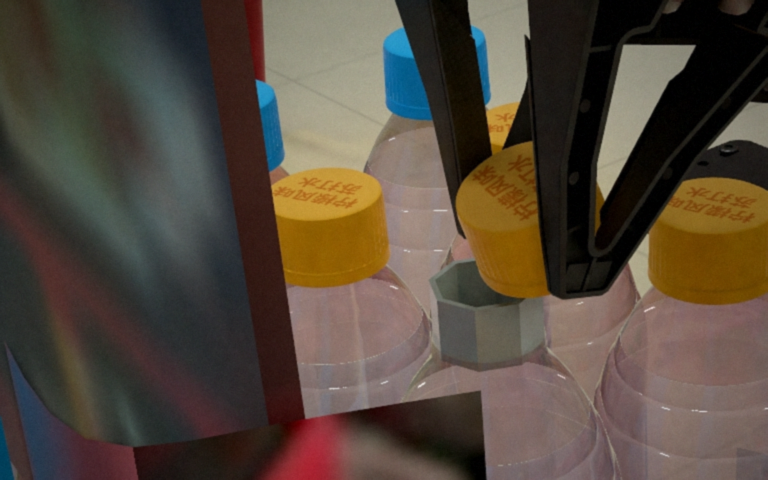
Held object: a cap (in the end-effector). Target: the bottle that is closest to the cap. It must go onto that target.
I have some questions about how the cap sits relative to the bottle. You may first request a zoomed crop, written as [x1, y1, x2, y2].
[338, 50, 768, 480]
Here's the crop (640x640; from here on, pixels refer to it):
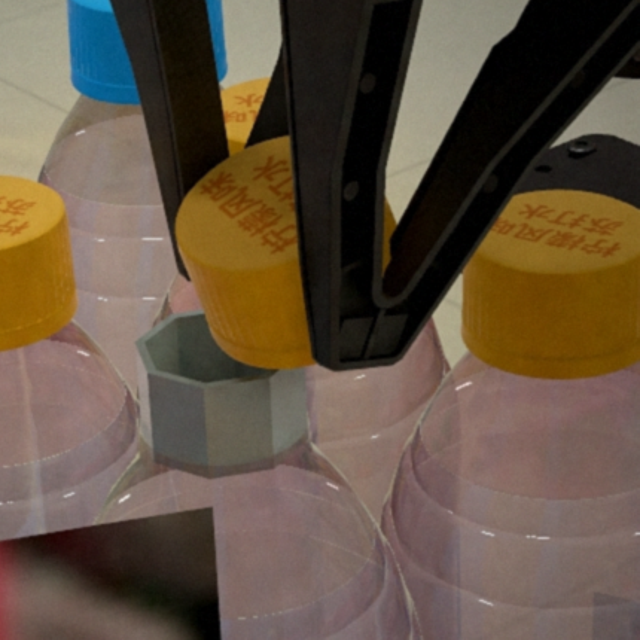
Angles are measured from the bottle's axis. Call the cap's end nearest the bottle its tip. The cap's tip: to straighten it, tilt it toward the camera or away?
Toward, by 12°.
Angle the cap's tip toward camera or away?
toward
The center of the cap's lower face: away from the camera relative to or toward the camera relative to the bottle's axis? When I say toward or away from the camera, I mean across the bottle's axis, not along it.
Toward
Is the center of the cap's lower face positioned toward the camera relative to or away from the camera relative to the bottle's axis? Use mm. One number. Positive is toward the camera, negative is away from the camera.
5.0
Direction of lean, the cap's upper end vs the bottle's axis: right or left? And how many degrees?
Left, 15°
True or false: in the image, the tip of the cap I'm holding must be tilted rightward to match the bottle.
False
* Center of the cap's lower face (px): (310, 293)
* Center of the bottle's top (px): (218, 345)
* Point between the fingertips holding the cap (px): (286, 307)
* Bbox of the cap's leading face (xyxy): [209, 222, 413, 369]
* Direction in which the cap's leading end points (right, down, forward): [0.35, 0.72, 0.59]
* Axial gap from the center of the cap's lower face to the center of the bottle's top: 10.6 mm
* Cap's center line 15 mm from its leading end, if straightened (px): (306, 202)
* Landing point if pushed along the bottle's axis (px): (313, 356)
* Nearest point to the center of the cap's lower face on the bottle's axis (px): (214, 283)
